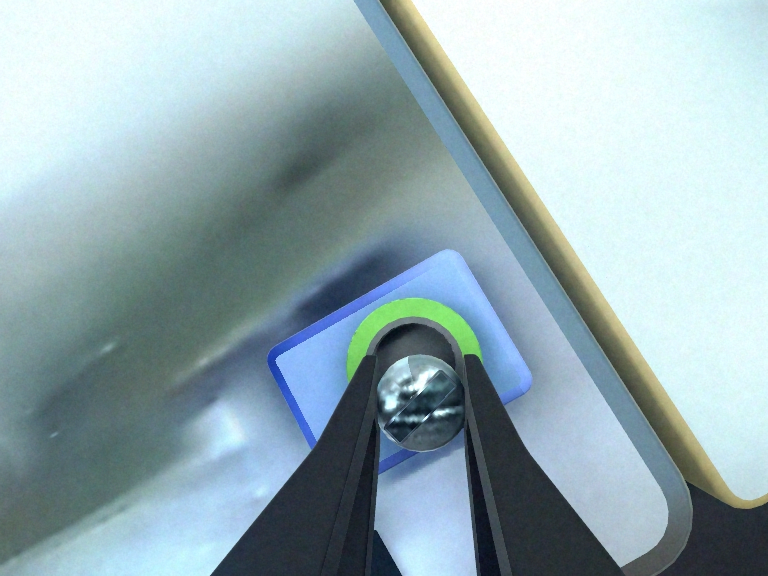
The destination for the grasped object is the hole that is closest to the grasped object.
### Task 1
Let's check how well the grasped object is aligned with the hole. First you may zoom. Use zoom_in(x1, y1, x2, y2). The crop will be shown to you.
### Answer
zoom_in(290, 300, 520, 530)
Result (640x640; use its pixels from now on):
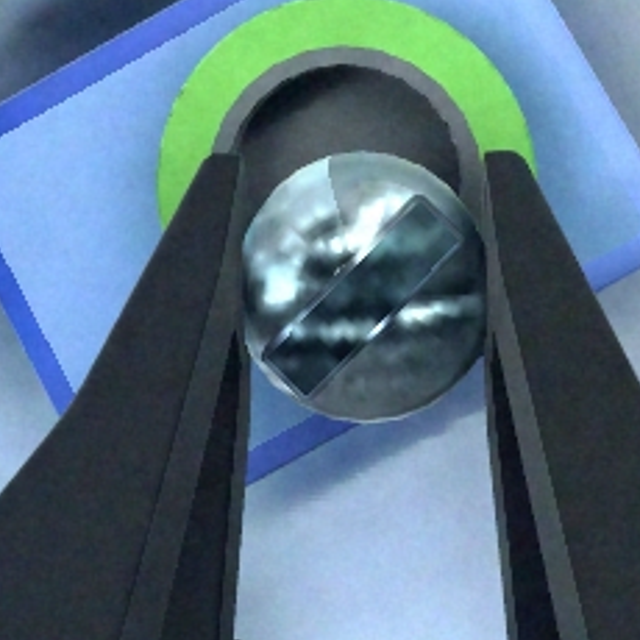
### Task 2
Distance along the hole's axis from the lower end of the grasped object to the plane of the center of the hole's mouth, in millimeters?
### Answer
Hard to tell when looking along the axis: about 0 to 9 mm. A look from the side would help.
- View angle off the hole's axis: 4°
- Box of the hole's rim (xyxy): [225, 63, 465, 306]
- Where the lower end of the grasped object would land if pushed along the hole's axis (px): (365, 265)
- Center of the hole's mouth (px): (344, 183)
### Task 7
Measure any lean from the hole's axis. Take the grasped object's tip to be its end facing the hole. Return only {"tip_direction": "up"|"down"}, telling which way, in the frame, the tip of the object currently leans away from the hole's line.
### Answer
{"tip_direction": "up"}
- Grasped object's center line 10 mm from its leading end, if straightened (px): (362, 287)
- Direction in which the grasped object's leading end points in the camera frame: [0.09, 0.04, 1.00]
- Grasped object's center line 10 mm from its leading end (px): (362, 293)
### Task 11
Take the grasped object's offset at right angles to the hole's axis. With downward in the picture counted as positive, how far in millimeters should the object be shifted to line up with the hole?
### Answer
-8.0 mm
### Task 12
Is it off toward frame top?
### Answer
No
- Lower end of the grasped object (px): (364, 272)
